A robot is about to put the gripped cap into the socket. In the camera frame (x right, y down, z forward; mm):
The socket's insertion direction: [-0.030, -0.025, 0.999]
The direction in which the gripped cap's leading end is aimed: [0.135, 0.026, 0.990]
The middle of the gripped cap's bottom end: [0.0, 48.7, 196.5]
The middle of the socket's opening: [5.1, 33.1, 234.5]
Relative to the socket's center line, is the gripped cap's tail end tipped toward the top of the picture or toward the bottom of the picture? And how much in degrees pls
3° up
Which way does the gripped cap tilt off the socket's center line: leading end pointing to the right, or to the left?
right
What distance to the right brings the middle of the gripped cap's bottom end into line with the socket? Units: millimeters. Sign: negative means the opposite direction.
6.3
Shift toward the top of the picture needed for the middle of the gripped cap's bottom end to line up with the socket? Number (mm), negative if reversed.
14.6
